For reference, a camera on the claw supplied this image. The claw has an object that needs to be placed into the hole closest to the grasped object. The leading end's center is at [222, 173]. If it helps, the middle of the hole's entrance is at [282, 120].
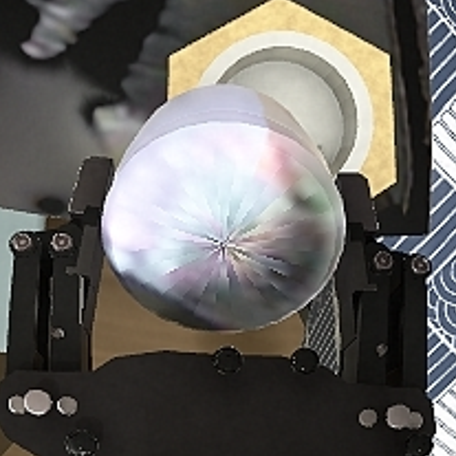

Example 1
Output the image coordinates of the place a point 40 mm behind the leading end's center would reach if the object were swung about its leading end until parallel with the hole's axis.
[218, 174]

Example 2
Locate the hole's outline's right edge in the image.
[358, 118]

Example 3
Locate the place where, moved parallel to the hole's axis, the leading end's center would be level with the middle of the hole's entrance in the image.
[224, 172]

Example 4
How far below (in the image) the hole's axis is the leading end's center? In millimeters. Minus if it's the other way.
21

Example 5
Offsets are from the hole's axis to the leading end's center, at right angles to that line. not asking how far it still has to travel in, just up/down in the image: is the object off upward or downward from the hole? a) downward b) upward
a

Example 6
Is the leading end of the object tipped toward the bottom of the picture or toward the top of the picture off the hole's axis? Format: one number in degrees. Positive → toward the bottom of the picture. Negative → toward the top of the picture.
-20

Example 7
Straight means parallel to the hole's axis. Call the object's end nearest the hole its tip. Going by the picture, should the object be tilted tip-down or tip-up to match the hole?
tip-down

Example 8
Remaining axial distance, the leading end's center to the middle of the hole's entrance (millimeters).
Can't tell exactly from nearly end-on: probably 25 to 47 mm. A look from the side would help.
